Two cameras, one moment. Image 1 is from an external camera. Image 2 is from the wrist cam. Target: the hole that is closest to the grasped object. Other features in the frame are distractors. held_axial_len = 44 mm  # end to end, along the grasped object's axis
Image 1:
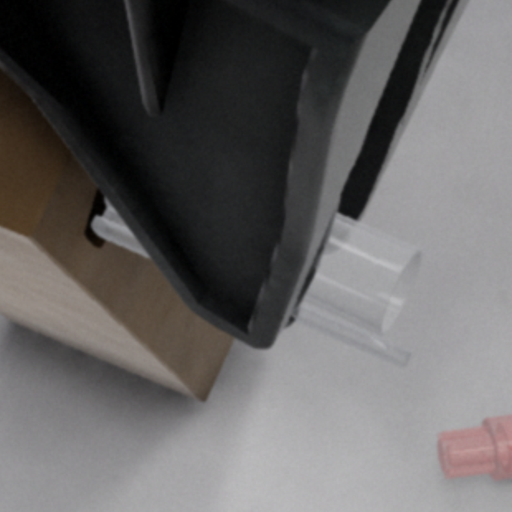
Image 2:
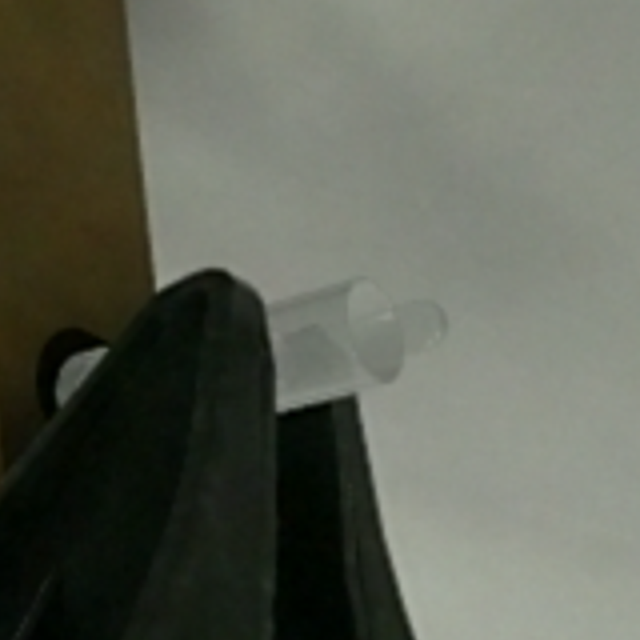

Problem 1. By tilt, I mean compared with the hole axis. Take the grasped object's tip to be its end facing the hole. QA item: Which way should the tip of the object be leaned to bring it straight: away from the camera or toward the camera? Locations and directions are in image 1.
The tip should be leaned 3° away from the camera.

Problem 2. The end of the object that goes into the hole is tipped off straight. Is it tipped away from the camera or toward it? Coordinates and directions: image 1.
toward

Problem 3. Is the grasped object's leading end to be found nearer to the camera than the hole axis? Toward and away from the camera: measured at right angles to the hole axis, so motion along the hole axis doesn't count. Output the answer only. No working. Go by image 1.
Yes

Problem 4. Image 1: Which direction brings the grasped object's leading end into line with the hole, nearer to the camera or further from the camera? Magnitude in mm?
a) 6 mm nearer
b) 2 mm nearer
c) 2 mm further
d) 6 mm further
c

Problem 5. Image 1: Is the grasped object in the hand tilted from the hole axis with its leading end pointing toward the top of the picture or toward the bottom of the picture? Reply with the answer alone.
Up
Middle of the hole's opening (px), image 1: x=120, y=181
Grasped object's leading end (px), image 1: x=120, y=180
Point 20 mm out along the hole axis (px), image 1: x=255, y=231
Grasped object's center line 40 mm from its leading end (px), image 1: x=399, y=306
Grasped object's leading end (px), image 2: x=99, y=401
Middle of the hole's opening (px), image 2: x=91, y=386
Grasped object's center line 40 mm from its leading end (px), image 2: x=387, y=328
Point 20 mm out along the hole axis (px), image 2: x=220, y=366
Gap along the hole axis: 1 mm
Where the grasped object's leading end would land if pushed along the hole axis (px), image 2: x=95, y=402
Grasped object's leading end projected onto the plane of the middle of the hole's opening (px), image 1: x=115, y=178
